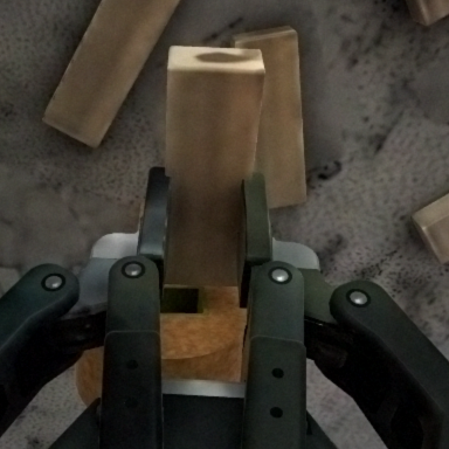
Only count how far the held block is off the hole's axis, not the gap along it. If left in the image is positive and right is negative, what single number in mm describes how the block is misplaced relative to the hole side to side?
-11 mm
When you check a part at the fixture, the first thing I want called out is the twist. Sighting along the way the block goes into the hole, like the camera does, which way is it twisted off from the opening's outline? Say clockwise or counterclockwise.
clockwise
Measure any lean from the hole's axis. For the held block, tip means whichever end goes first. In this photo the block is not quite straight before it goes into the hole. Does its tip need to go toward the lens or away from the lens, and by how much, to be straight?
Toward the lens, 11°
